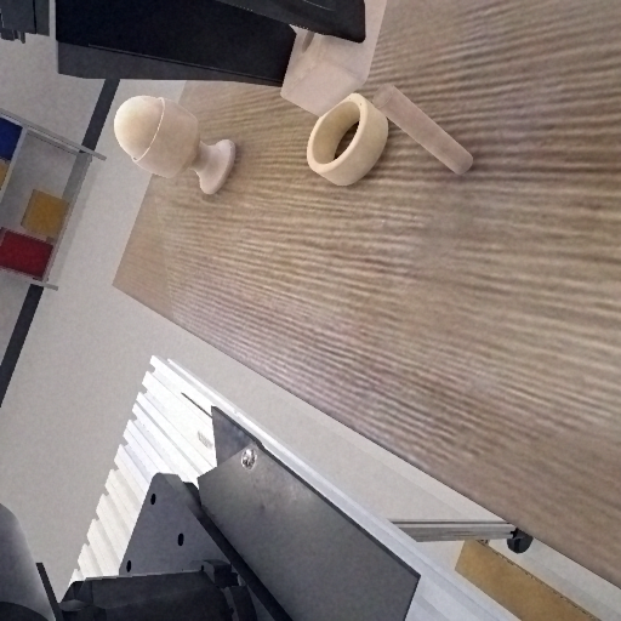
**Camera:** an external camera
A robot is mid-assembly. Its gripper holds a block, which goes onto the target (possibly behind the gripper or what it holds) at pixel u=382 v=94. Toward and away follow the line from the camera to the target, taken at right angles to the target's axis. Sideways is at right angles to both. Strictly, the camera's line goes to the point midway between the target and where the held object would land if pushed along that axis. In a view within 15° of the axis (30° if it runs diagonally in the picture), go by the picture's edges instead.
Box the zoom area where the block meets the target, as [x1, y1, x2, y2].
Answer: [280, 0, 480, 200]
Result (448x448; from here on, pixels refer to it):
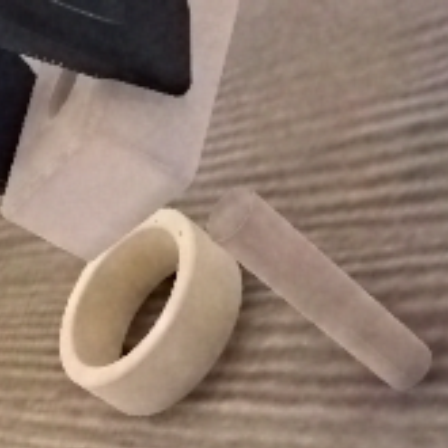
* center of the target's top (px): x=228, y=212
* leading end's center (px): x=159, y=138
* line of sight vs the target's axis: 56 degrees
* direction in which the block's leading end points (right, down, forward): [0.86, 0.28, 0.42]
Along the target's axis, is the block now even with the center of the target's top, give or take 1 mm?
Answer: no
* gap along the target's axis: 13.4 mm
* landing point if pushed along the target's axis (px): x=220, y=191
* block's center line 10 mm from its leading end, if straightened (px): x=109, y=96
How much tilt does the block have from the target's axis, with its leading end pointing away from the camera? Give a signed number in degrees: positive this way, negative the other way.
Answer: -11
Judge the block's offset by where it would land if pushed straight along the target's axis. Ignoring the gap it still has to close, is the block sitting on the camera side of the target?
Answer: No
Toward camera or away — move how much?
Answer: 5.0 mm toward the camera.
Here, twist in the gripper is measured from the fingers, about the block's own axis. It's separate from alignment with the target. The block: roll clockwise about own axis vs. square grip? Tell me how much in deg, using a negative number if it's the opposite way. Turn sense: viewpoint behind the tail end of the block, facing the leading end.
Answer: +1
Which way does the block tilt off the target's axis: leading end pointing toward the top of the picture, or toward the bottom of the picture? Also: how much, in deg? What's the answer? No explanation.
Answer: up, 9 degrees
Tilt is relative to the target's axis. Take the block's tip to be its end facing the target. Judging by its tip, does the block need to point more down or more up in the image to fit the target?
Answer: down
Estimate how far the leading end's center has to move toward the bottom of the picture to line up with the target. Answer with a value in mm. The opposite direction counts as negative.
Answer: +1.5
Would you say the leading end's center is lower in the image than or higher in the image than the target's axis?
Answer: higher
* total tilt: 14 degrees
